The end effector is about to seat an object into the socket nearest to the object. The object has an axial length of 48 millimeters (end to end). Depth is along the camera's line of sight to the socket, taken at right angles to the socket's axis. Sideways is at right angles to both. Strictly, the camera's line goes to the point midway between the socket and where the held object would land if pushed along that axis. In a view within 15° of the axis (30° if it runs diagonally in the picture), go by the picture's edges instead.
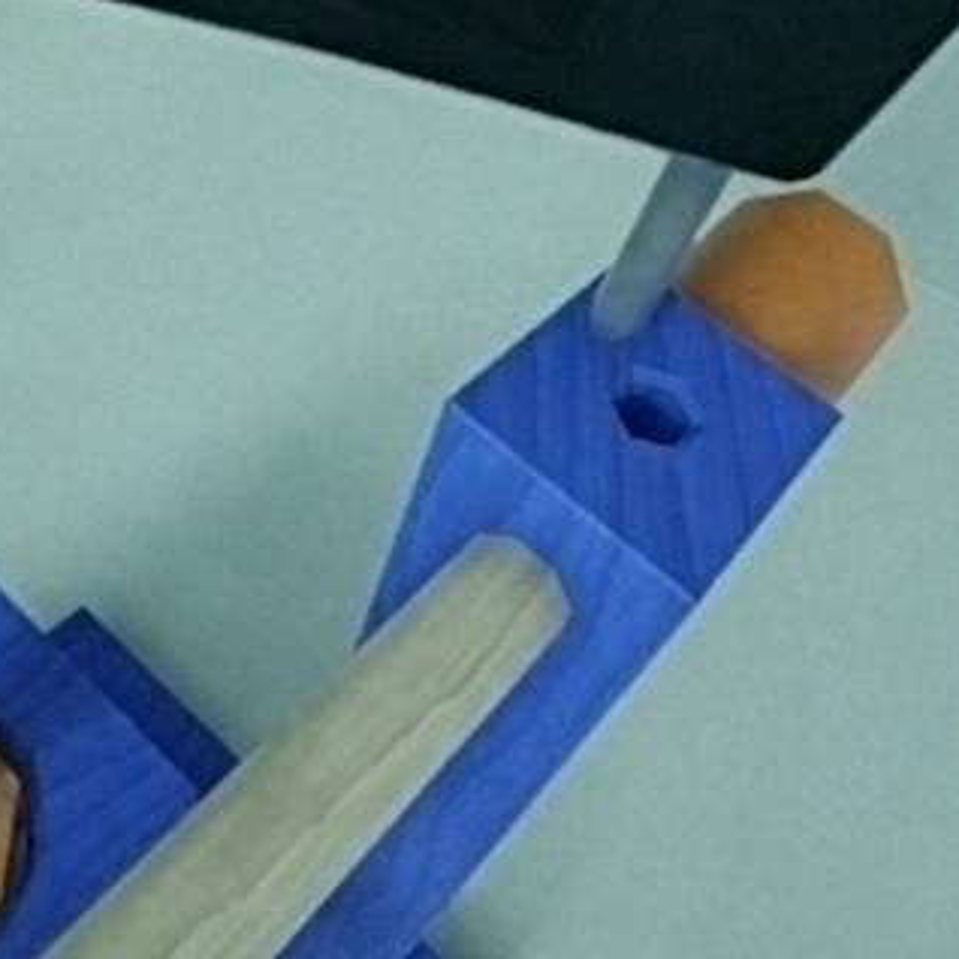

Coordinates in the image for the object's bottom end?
(605, 336)
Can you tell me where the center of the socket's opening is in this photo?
(656, 407)
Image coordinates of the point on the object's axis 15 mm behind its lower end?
(686, 190)
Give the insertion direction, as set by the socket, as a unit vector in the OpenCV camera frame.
[-0.24, 0.62, 0.75]
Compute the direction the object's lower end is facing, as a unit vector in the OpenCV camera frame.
[-0.26, 0.61, 0.75]
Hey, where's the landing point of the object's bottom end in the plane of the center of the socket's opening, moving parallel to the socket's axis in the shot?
(600, 345)
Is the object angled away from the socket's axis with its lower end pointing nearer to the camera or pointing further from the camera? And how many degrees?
0.0°
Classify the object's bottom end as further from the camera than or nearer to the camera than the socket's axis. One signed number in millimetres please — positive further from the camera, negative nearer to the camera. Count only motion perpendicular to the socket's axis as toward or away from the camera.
+3.0
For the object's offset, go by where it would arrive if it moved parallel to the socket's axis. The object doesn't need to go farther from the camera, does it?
No, it doesn't.
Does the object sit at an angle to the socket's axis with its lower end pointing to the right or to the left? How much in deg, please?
Left, 1.5°
